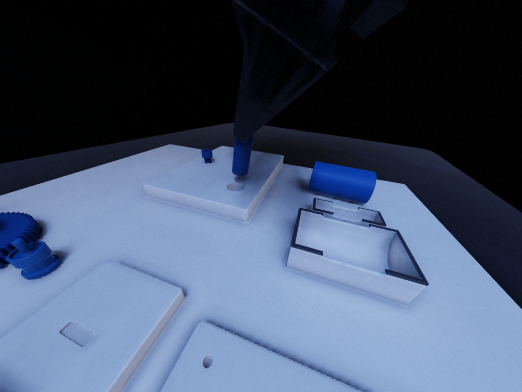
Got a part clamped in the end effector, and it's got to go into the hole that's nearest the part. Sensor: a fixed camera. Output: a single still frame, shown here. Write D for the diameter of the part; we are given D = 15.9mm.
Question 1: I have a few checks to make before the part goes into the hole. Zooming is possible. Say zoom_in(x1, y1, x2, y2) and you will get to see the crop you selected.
zoom_in(200, 130, 300, 230)
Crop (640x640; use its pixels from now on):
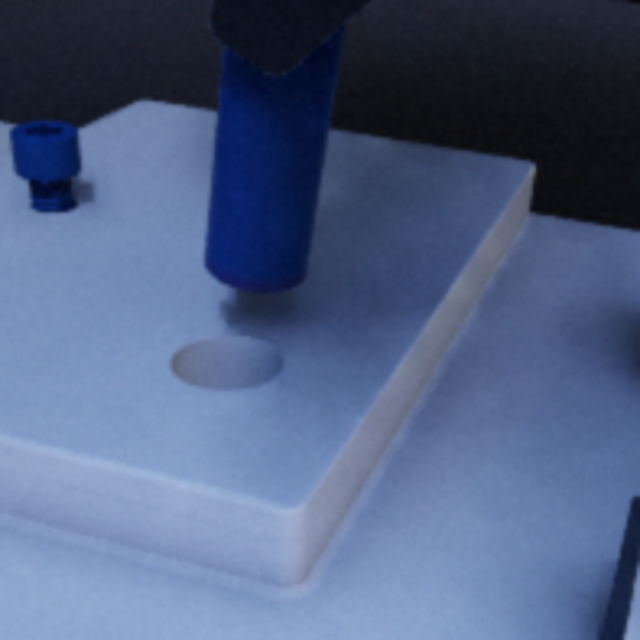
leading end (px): (255, 269)
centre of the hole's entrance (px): (227, 361)
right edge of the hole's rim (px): (283, 361)
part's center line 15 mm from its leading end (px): (266, 178)
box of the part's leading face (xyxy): [203, 245, 306, 295]
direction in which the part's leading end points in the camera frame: [-0.18, 0.80, 0.57]
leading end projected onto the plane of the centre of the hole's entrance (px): (255, 331)
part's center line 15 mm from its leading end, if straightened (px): (254, 174)
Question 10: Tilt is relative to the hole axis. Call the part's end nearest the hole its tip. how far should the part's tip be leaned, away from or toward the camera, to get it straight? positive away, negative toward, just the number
-4°
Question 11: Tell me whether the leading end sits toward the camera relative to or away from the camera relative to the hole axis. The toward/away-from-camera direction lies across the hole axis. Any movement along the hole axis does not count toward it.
away
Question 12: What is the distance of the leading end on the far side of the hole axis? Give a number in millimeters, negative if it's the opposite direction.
10
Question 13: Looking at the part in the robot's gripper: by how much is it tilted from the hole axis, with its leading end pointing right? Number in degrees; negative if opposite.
-6
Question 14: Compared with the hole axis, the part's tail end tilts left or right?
right
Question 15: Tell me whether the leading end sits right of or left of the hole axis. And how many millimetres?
4 mm right
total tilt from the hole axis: 8 deg
